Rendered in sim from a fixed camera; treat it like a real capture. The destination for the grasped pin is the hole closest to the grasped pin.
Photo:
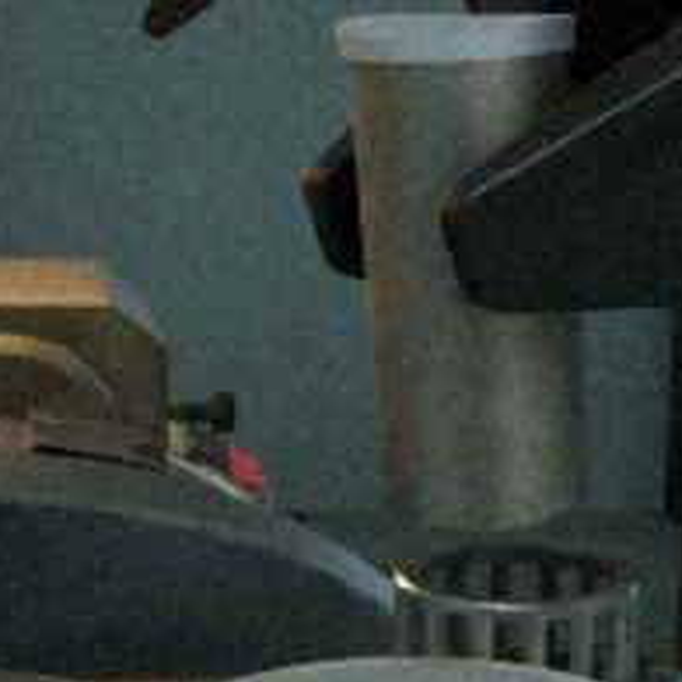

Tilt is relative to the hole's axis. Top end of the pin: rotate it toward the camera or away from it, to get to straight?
Away
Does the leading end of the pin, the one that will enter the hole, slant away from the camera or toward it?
away
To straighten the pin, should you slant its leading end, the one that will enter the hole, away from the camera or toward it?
toward
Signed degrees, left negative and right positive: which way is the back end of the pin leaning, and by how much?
-5°
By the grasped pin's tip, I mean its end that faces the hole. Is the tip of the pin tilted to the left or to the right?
The tip is tilted to the right.
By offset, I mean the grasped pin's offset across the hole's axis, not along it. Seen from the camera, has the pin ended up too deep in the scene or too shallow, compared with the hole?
Too shallow
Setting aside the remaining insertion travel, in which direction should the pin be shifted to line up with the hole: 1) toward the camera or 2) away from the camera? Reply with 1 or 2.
2
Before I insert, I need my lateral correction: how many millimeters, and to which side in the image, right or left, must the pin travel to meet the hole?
3.2 mm, right
